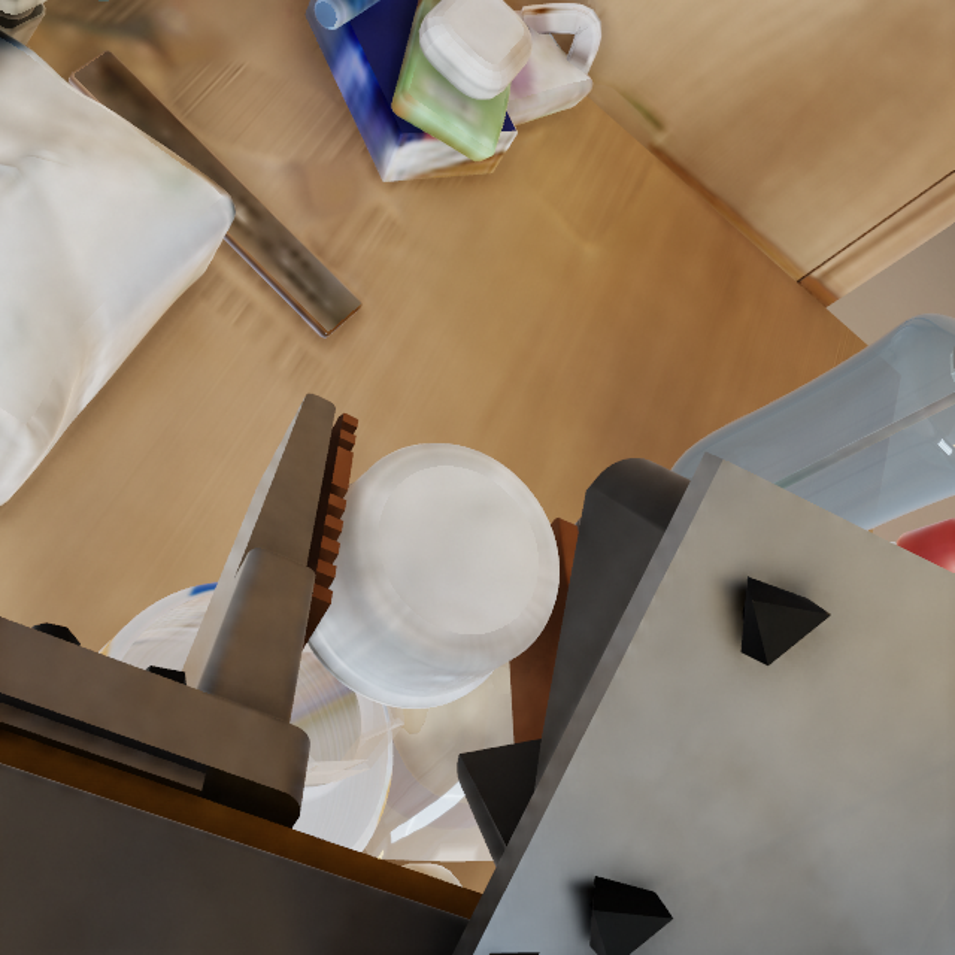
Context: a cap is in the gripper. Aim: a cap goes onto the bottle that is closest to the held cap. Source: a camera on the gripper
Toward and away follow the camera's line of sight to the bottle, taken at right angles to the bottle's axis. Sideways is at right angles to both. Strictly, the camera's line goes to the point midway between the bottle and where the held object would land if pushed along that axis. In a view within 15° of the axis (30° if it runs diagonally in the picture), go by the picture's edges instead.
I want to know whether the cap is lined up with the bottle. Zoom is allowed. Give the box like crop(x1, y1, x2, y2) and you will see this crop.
crop(40, 390, 580, 930)
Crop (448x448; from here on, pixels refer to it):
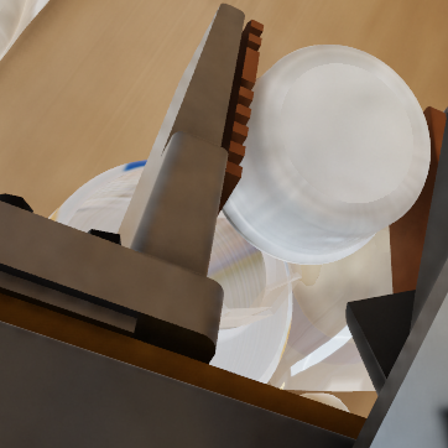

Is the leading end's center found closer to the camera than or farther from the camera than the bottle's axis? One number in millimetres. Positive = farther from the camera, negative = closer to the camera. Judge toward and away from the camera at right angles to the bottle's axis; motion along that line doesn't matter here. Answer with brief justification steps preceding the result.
Leading end at (301, 167), bottle at (245, 253)
Gap along the axis ≈ 36.6 mm
Pushed straight on, it lands at (206, 225)
Its miss has a component of 20.7 px closer to the camera
Scale that way ≈ 4.89 px/mm
Offset = 20.7 / 4.89 = 4.2 mm
Final answer: -4.2

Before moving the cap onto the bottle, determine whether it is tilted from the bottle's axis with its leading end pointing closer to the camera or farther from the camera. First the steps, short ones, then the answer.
Leading end at (301, 167)
10 mm back along its center line: (328, 146)
If it were straight, that would be at (333, 146)
The difference has a component of 4.8 px closer to the camera
At about 5.58 px/mm, that's 4.8 / 5.58 = 0.9 mm
Its rear end leans asin(0.9 / 10) = 5° that way, so its leading end points farther from the camera
Final answer: Farther

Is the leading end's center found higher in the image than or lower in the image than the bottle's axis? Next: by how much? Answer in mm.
Higher, 7.9 mm

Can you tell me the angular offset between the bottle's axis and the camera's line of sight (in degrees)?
28 deg

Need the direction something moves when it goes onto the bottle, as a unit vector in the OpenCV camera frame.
[-0.53, 0.37, 0.76]

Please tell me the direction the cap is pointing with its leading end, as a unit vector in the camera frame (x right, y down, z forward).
[-0.45, 0.38, 0.81]
